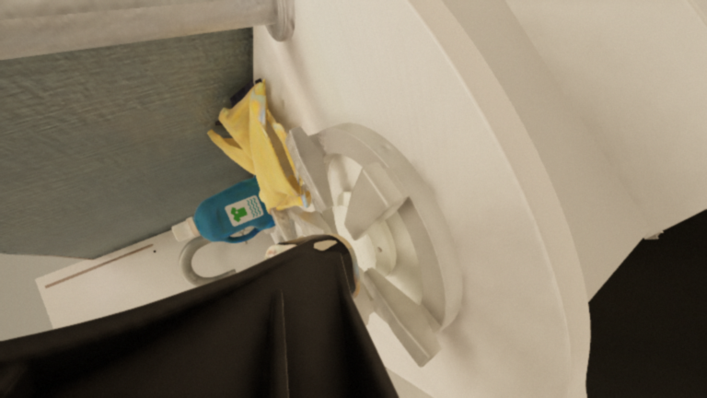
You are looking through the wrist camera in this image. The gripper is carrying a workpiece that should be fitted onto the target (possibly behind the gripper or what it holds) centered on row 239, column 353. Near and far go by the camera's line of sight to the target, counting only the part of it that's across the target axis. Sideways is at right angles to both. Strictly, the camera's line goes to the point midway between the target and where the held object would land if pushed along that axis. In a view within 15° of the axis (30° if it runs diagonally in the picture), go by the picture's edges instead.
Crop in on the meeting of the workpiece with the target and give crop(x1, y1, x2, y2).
crop(240, 108, 530, 398)
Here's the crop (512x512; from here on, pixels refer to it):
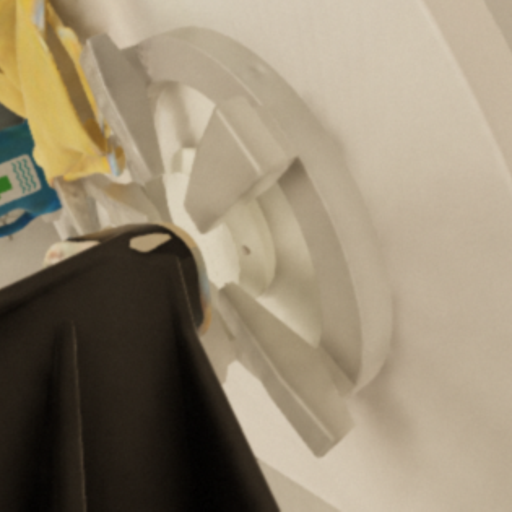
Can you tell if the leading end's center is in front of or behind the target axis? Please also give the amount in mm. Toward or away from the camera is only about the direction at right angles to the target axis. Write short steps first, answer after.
Leading end at (166, 278), target at (199, 231)
Gap along the axis ≈ 25.2 mm
Pushed straight on, it lands at (244, 235)
Its miss has a component of 37.4 px toward the viewer
Scale that way ≈ 1.29 px/mm
Offset = 37.4 / 1.29 = 29.0 mm
Answer: 29.0 mm in front
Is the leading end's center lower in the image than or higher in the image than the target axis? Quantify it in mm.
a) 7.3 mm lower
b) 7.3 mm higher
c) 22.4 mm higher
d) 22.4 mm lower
a
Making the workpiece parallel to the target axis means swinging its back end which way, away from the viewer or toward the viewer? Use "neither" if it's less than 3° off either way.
away
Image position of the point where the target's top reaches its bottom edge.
(230, 290)
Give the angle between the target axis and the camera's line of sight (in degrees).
69
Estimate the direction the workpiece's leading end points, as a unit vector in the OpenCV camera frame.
[0.60, -0.16, 0.78]
